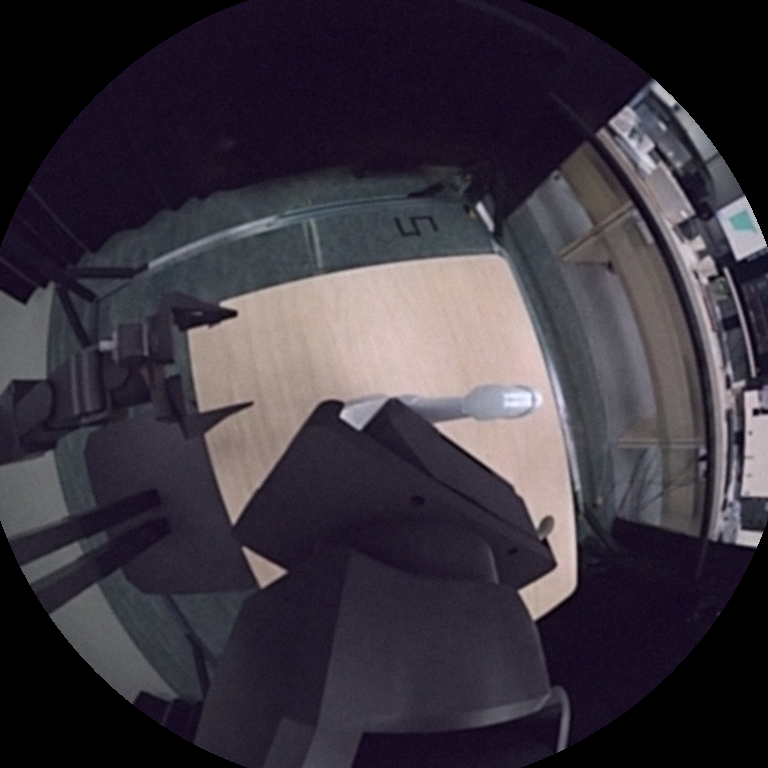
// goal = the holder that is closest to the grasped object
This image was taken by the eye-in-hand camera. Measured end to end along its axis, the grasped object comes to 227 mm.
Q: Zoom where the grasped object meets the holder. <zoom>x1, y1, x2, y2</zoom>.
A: <zoom>280, 350, 410, 480</zoom>
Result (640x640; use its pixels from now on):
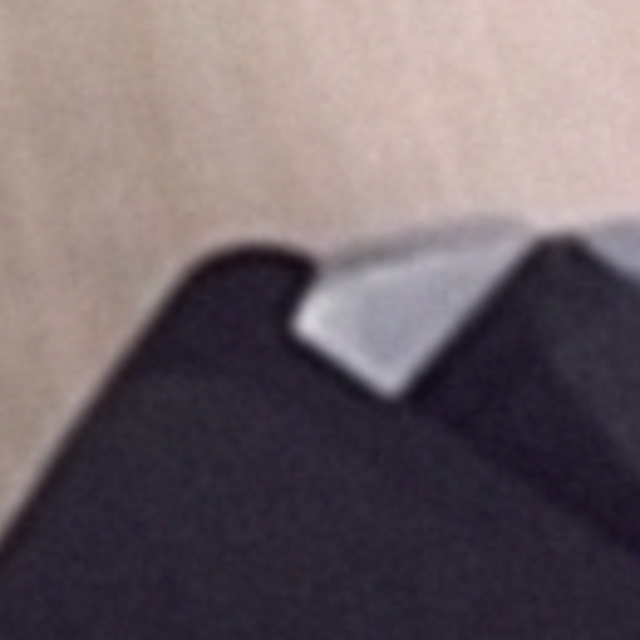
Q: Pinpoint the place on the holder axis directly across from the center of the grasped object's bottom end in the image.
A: (424, 325)
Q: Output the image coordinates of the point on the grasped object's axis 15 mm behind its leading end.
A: (428, 325)
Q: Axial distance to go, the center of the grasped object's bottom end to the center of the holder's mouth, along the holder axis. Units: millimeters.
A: Unclear from nearly end-on: about 0 to 17 mm. A look from the side would help.
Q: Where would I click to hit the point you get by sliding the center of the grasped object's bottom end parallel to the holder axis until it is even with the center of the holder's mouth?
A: (410, 327)
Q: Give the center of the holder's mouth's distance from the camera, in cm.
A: 29.4 cm
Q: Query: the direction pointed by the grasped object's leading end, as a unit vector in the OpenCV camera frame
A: [-0.29, 0.13, 0.95]
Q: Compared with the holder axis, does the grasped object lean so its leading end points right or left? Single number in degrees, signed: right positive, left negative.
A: -6
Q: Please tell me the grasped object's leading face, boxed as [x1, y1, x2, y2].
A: [355, 269, 467, 384]
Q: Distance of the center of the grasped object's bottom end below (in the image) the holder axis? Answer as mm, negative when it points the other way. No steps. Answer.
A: 0.3
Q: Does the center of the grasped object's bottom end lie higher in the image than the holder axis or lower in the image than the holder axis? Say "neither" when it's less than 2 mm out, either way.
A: neither
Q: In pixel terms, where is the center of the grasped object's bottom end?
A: (412, 327)
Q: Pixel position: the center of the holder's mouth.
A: (422, 326)
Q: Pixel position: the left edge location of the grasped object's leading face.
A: (355, 326)
